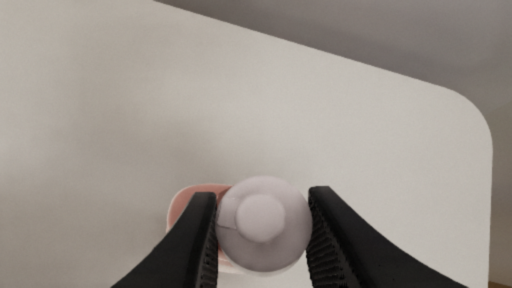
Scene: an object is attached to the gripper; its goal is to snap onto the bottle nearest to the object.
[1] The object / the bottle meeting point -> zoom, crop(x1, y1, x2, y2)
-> crop(160, 98, 350, 288)
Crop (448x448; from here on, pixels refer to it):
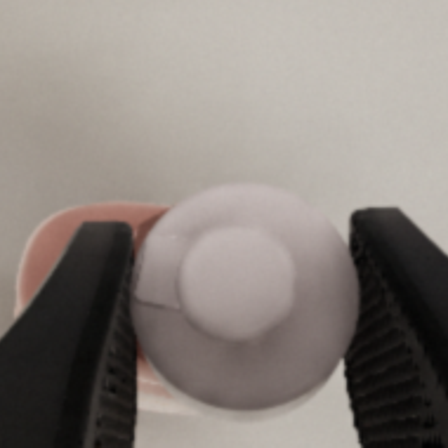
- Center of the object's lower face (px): (242, 316)
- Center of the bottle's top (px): (202, 271)
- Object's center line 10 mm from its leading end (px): (244, 298)
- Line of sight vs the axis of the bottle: 12 degrees
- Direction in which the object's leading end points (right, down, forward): [0.00, 0.39, 0.92]
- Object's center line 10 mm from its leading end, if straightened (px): (259, 306)
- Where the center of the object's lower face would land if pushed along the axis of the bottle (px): (234, 321)
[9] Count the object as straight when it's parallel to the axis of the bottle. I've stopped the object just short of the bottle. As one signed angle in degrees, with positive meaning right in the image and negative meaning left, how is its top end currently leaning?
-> -10°
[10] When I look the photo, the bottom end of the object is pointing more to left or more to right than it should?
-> right
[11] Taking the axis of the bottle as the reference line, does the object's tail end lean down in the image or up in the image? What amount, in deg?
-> 5 degrees up
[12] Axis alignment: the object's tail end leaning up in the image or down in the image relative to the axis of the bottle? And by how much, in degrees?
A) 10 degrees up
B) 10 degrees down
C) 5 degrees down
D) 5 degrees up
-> D
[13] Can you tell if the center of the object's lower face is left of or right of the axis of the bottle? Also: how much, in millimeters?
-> 4.2 mm right
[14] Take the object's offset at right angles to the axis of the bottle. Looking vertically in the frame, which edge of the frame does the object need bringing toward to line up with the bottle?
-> The top edge
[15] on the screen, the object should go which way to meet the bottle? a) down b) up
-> b
